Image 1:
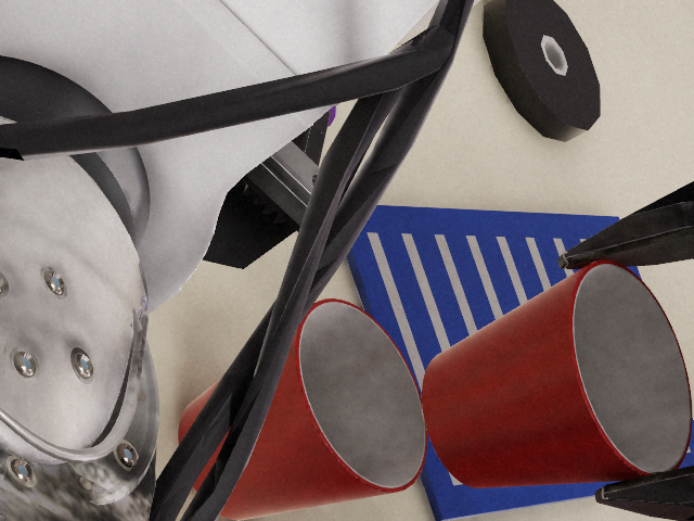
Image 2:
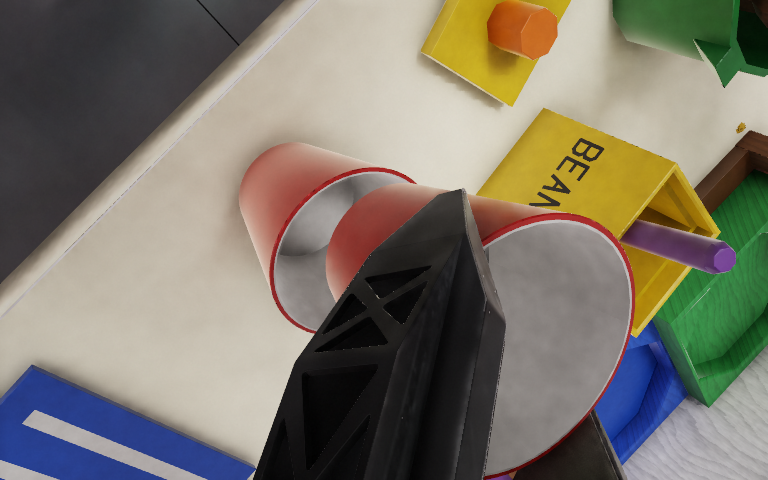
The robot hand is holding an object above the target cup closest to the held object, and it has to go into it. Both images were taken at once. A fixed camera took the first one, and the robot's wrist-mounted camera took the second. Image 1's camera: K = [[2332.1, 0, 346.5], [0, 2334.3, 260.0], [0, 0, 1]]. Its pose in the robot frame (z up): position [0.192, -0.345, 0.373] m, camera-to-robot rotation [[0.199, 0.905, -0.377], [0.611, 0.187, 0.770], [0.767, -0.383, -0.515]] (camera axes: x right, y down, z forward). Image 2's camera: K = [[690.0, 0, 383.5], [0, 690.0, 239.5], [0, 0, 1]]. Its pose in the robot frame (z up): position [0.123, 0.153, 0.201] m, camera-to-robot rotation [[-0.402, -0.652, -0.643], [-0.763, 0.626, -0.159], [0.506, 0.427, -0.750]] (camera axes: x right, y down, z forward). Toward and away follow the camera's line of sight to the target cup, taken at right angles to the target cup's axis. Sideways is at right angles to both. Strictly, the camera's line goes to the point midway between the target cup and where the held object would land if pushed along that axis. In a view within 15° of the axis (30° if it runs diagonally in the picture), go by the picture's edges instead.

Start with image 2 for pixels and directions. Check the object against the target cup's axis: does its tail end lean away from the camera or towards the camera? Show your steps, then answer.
If it were straight, the object would be seen about 43° from end-on
It's seen about 37° from end-on
Its tail end leans 43 - 37 = 6° towards the camera, so its leading end points away from the camera
Answer: towards
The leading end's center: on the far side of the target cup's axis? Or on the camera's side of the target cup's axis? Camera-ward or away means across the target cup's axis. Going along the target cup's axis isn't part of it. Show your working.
Image 2: leading end at (392, 253), target cup at (357, 256)
Image 1: leading end at (463, 419), target cup at (363, 393)
Let g be the gap along the axis, d the offset away from image 2's camera, and s the offset downward in image 2
s ≈ -6.7 mm
In image 2 it looks 5.7 mm out along the axis: 0.65 g + 0.76 d + 0.02 s = 5.7
In image 1 it looks 16.1 mm across the axis (down is positive): -0.98 d + 0.19 s = 16.1
Solving: g = 29.7 mm, d = -17.7 mm
Answer: camera's side
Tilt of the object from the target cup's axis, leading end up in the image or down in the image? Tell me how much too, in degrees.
1 degree down
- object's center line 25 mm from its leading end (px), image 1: (546, 394)
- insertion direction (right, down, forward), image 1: [-0.77, 0.38, 0.52]
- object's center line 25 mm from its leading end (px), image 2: (449, 297)
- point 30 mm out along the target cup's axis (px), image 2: (413, 308)
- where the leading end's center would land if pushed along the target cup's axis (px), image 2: (336, 205)
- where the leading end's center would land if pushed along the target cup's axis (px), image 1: (371, 460)
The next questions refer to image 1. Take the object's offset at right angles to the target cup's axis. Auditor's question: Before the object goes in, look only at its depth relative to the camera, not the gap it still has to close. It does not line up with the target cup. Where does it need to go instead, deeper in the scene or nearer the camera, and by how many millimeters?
Deeper in the scene, 9.6 mm
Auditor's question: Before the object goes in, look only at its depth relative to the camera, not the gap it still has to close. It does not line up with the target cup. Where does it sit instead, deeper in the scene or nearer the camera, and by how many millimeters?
Nearer the camera, 9.6 mm
